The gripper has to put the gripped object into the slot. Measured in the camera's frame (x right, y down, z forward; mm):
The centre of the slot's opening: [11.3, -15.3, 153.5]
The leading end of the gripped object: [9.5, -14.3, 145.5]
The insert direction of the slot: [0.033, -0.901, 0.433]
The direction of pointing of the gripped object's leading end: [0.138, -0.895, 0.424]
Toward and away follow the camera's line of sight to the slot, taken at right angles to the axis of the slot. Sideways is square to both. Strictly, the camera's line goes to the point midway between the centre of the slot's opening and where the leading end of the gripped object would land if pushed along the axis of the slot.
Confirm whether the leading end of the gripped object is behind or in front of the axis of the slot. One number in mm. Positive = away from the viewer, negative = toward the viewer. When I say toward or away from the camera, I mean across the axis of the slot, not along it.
-7

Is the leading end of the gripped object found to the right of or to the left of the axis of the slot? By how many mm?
1 mm left

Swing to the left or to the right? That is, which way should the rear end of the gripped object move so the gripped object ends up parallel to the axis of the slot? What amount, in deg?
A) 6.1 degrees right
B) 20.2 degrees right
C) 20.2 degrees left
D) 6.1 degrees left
A
